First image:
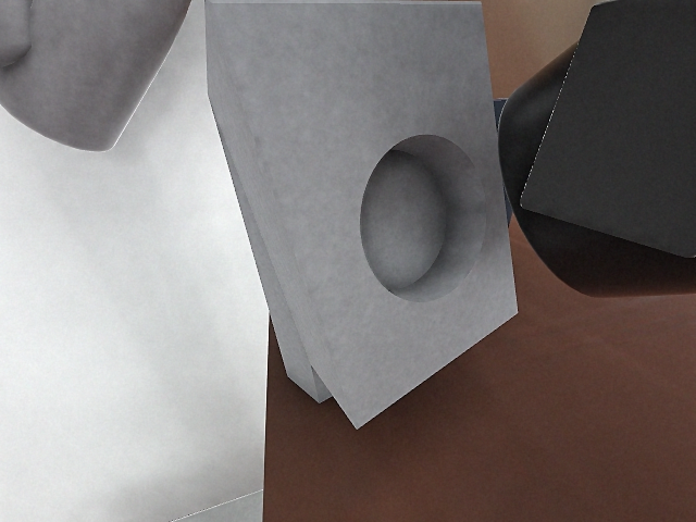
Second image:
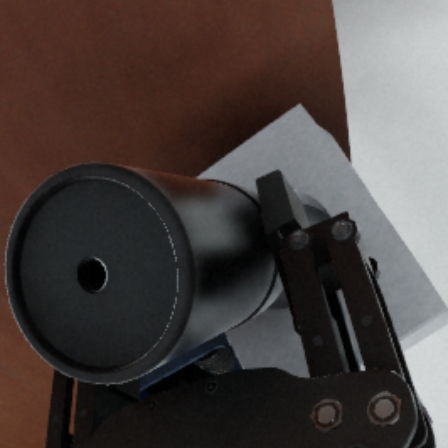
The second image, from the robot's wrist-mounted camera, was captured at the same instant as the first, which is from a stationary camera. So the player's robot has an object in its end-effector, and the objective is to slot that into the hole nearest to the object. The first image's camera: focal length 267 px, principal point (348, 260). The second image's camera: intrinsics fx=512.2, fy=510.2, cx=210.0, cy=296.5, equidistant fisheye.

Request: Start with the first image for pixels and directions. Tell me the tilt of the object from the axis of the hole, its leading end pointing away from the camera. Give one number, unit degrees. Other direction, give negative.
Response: 0
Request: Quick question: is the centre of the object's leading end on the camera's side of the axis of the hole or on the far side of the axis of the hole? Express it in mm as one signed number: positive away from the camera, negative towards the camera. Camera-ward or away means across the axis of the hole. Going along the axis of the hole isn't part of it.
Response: 10
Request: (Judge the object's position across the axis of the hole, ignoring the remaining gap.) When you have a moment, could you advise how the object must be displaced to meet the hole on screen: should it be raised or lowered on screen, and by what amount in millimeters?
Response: Lowered, 6 mm
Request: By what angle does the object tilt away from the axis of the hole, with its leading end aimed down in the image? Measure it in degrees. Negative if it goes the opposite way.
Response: 18
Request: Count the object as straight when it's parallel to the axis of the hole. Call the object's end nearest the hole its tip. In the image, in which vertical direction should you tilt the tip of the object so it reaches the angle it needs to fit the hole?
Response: Up
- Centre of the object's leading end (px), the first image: (573, 186)
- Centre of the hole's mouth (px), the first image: (431, 222)
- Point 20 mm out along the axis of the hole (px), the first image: (502, 221)
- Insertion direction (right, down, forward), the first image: [-0.45, -0.12, 0.88]
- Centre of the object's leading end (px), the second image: (222, 253)
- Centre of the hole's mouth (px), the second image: (275, 247)
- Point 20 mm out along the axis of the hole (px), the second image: (255, 231)
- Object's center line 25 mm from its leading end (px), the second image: (192, 258)
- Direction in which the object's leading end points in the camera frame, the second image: [0.34, -0.13, 0.93]
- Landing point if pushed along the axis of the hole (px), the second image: (254, 272)
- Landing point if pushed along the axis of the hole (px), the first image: (458, 198)
